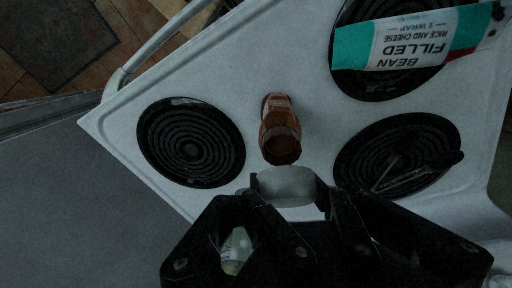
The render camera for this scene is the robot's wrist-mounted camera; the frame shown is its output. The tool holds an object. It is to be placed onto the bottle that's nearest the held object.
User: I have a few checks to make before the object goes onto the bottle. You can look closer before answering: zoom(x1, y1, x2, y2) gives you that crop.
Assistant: zoom(230, 120, 340, 230)
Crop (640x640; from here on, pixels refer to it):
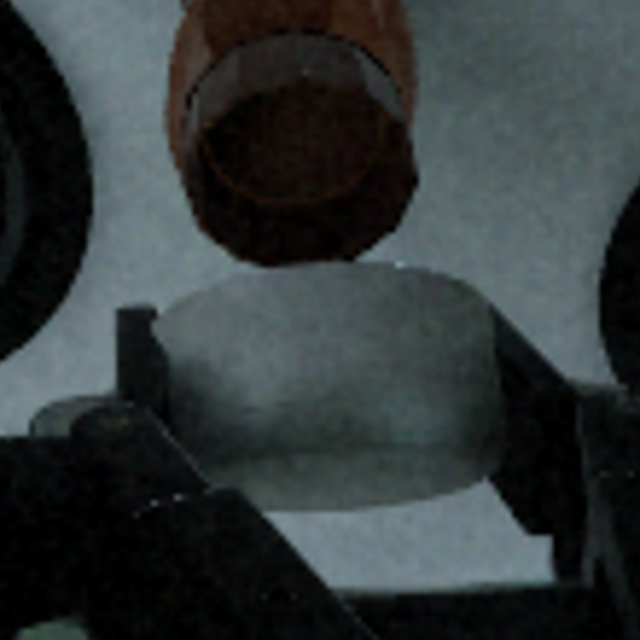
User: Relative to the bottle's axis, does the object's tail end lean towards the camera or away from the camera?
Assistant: Away
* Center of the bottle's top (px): (299, 181)
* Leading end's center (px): (315, 330)
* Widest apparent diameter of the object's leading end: 340 px
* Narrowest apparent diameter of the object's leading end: 121 px
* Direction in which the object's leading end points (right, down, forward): [-0.02, -0.84, 0.53]
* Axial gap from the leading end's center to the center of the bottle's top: 44.0 mm
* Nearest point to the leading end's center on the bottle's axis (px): (319, 331)
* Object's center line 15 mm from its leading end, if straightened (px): (324, 399)
